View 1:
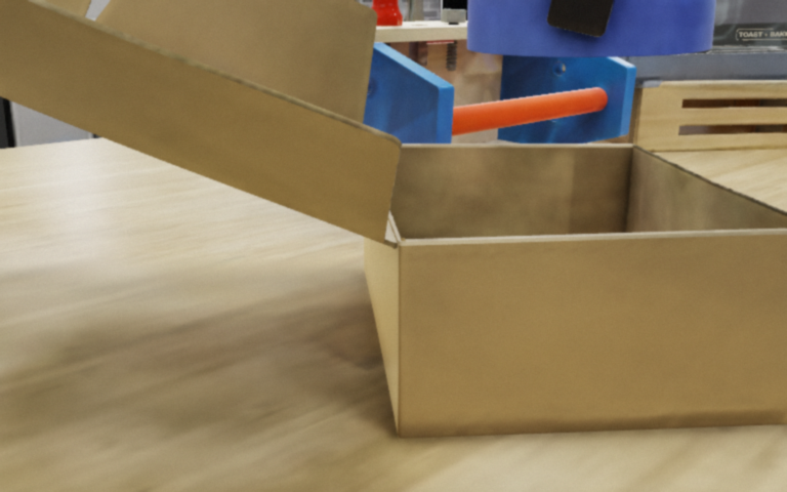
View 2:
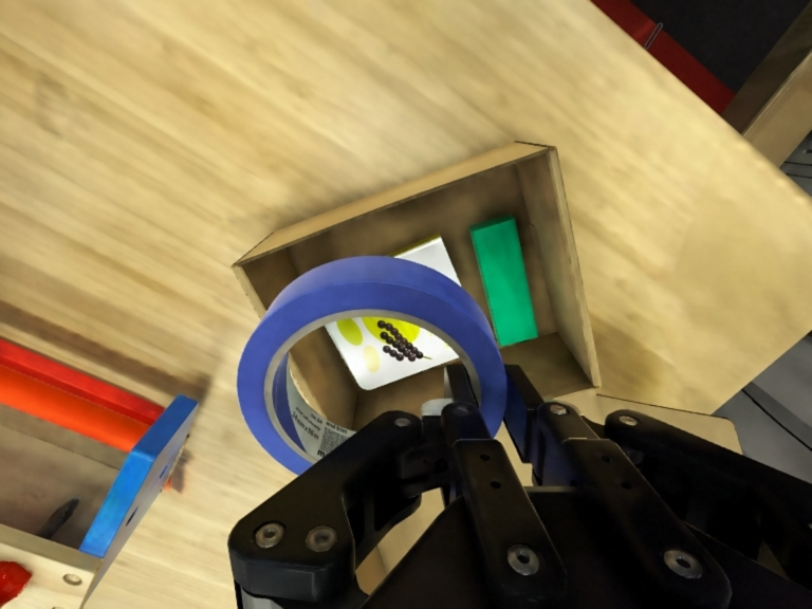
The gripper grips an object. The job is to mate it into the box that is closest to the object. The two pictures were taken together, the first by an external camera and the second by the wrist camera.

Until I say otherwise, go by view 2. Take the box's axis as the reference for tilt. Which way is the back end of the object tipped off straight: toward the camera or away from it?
The back end is tipped away from the camera.

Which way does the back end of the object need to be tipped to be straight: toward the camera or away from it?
The back end needs to be tipped toward the camera.

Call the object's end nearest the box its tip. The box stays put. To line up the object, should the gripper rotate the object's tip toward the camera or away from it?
Rotate the tip 2.4° away from the camera.

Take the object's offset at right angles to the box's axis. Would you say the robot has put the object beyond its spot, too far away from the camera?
No

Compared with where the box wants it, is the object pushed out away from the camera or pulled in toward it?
Pulled in

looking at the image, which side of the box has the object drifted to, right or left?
left
